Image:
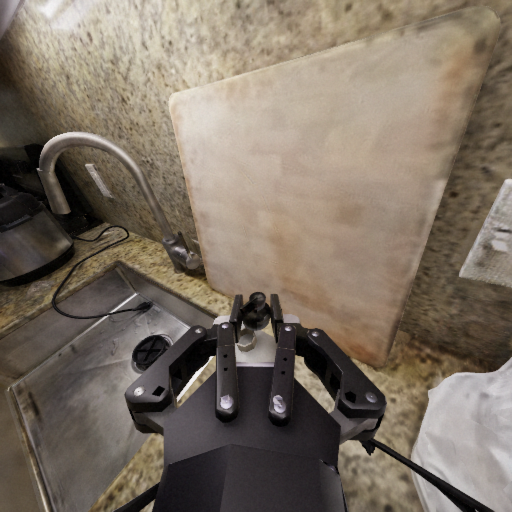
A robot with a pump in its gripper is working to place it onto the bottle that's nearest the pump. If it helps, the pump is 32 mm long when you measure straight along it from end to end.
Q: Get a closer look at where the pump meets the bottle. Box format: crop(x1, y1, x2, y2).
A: crop(200, 280, 300, 380)
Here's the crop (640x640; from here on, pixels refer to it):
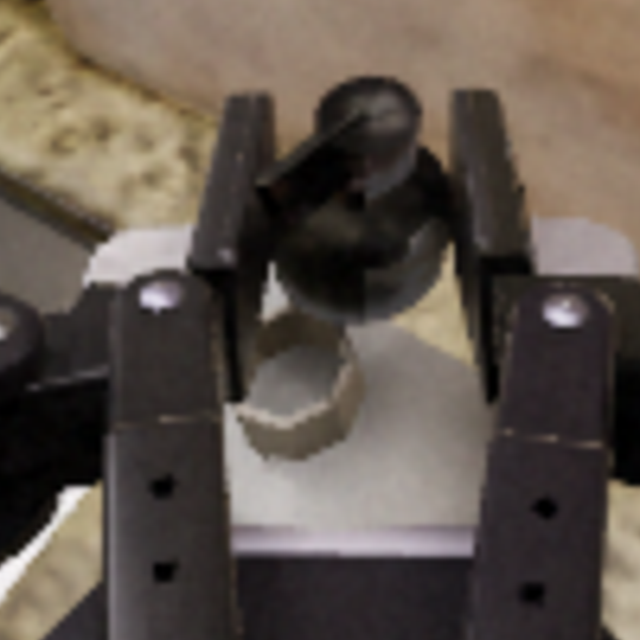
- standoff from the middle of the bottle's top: 0.60 cm
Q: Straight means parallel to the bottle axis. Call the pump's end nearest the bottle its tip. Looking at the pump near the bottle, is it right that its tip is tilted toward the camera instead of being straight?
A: No
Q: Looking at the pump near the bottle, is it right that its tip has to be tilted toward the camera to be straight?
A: Yes
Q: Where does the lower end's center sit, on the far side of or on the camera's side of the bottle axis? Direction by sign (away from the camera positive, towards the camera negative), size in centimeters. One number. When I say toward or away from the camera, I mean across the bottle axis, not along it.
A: 0.90
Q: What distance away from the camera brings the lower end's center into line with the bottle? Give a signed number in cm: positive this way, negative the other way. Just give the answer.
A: -0.90
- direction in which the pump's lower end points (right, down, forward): [-0.03, 0.79, 0.61]
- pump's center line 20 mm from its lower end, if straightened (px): (335, 164)
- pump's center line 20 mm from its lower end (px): (365, 163)
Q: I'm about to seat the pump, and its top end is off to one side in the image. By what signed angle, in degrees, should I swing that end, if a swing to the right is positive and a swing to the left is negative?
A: -11°
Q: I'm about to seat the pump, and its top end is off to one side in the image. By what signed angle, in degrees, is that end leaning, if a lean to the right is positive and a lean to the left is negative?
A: 11°
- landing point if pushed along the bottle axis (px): (366, 278)
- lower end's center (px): (360, 253)
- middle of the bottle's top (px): (288, 362)
